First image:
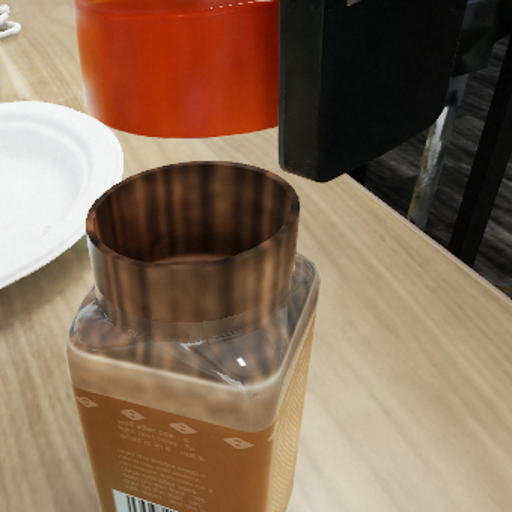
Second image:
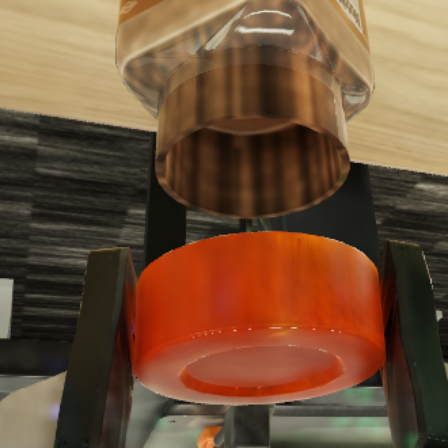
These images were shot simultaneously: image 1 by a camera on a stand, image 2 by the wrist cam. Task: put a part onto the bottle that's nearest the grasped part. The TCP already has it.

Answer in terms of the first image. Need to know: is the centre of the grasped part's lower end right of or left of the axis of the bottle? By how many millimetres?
5.9 mm right

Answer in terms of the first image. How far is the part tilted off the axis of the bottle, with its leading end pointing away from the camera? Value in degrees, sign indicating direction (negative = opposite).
0

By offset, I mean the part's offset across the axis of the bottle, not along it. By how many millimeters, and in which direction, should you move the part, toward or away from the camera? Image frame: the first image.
5.0 mm toward the camera

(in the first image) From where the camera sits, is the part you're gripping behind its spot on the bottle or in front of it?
Behind
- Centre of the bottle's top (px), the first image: (187, 209)
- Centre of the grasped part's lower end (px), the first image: (222, 77)
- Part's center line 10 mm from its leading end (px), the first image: (222, 8)
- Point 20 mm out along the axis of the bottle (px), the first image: (183, 97)
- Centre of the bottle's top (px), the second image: (254, 172)
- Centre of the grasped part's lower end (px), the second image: (259, 287)
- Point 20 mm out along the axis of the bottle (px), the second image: (257, 267)
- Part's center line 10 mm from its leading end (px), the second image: (261, 338)
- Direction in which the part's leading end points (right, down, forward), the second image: [-0.08, -0.84, 0.53]
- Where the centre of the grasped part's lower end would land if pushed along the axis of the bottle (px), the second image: (256, 192)
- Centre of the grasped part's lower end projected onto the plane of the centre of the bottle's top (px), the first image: (221, 192)

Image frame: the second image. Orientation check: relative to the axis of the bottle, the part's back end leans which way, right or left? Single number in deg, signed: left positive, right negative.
0
